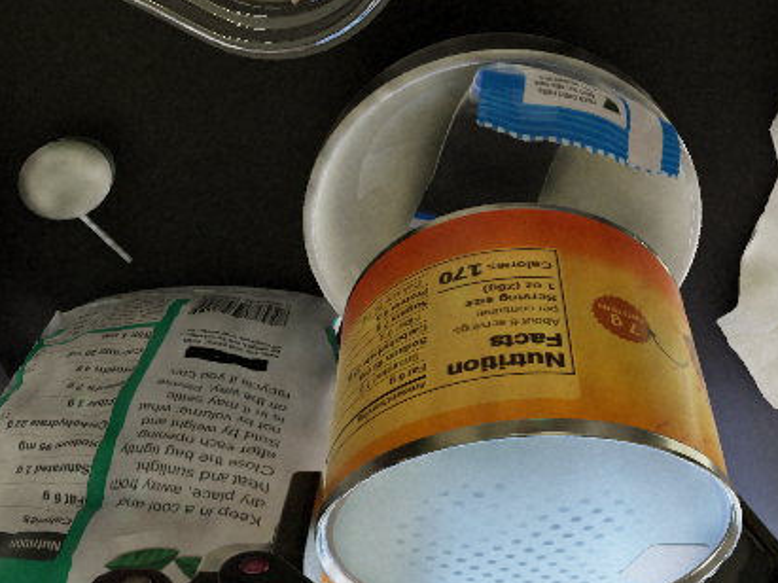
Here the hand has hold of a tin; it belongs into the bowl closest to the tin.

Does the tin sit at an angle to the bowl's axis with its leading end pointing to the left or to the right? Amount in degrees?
Right, 1.1°

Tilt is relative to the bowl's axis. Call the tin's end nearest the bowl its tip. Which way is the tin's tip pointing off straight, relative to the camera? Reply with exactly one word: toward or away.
toward
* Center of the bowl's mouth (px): (505, 240)
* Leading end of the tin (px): (514, 339)
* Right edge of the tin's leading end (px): (682, 326)
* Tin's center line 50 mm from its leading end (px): (527, 518)
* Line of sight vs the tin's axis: 47.2°
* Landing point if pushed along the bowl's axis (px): (503, 241)
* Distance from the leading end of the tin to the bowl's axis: 1 mm
